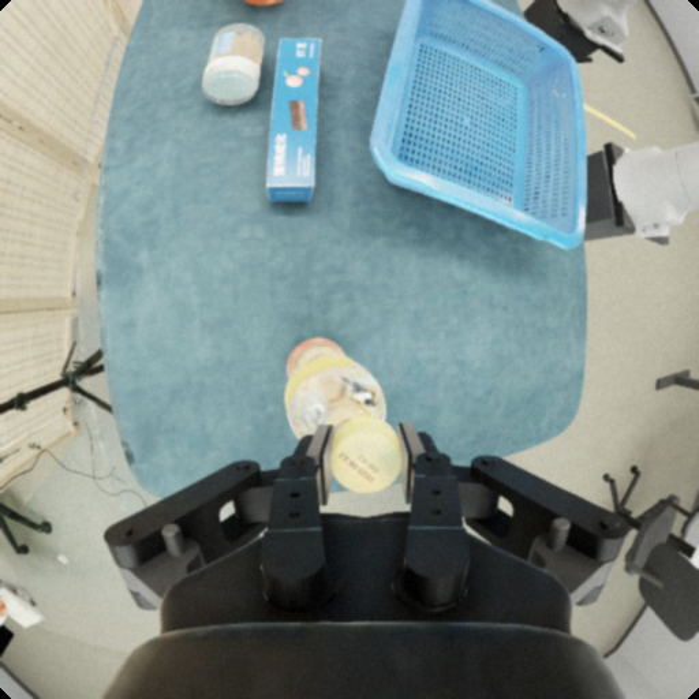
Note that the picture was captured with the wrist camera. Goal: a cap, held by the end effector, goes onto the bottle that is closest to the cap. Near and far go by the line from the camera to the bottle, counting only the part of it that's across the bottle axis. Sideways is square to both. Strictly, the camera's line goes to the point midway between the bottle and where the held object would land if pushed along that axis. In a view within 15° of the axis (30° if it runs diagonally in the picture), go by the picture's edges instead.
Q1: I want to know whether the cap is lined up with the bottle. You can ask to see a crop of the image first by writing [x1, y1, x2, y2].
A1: [300, 350, 440, 490]
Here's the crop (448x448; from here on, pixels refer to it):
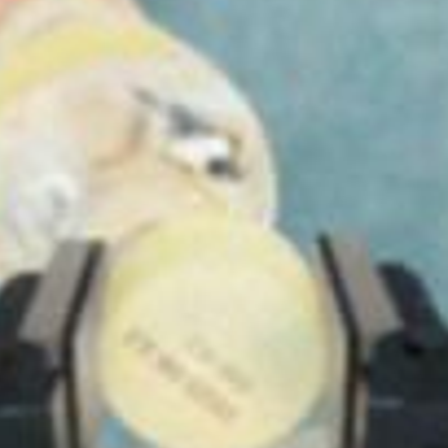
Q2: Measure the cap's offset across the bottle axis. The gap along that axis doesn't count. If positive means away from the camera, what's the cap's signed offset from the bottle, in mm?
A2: -3.3 mm
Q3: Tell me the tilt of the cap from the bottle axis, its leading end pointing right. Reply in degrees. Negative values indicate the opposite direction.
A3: 11.7
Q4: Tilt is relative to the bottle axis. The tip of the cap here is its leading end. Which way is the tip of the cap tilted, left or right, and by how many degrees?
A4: Right, 11.7 degrees
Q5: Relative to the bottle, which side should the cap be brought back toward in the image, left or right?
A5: Left
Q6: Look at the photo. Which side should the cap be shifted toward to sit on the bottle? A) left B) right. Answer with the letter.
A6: A
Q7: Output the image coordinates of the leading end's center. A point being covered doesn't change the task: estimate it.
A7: [211, 312]
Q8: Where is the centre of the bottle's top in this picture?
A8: [158, 281]
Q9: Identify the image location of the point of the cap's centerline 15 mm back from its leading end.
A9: [211, 360]
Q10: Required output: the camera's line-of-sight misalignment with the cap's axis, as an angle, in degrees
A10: 25.2 degrees
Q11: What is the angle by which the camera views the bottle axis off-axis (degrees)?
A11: 24.6 degrees
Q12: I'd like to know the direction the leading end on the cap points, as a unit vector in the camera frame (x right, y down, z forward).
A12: [0.04, -0.15, 0.99]
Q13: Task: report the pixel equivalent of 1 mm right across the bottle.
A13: 6.0
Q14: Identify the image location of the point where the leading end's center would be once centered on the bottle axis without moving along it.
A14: [189, 345]
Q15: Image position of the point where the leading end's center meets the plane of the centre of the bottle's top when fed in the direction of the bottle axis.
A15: [177, 252]
